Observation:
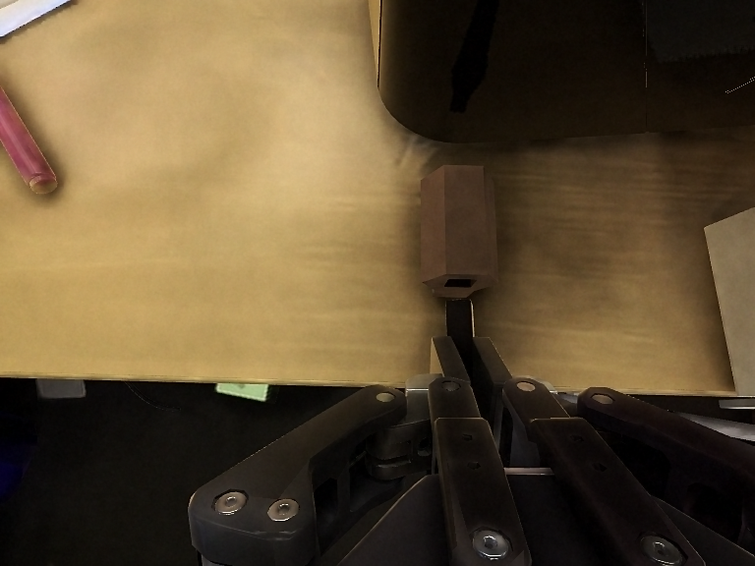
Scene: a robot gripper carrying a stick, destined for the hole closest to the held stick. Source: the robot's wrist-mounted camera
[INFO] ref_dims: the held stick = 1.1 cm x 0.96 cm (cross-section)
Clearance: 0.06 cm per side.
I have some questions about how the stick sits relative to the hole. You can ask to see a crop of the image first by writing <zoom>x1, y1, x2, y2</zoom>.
<zoom>420, 260, 530, 370</zoom>
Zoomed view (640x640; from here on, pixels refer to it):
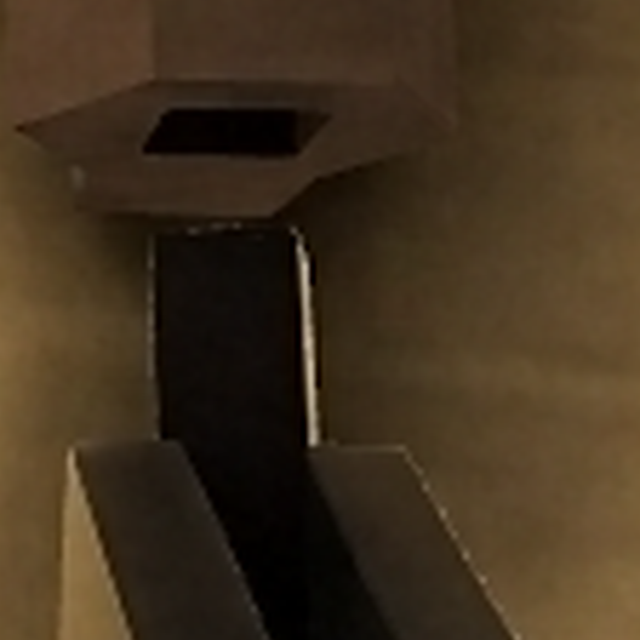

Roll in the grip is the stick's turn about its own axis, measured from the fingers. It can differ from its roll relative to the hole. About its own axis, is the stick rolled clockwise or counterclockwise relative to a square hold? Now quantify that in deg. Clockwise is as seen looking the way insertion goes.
15° counterclockwise

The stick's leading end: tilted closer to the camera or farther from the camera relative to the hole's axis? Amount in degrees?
1° closer

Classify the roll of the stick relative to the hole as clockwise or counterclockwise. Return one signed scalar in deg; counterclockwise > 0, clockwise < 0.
16

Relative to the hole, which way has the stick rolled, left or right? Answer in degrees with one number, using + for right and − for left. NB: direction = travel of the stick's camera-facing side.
-16

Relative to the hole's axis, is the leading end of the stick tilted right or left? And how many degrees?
1° left

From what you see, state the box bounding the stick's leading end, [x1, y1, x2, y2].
[145, 219, 308, 261]

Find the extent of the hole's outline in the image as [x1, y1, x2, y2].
[138, 107, 336, 158]

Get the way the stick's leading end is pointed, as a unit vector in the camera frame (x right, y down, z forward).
[0.00, -0.97, 0.25]

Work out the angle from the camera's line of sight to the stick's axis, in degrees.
78

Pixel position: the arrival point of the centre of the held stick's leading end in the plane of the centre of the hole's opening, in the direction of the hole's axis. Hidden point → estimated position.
(226, 133)

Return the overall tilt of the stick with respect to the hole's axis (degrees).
1
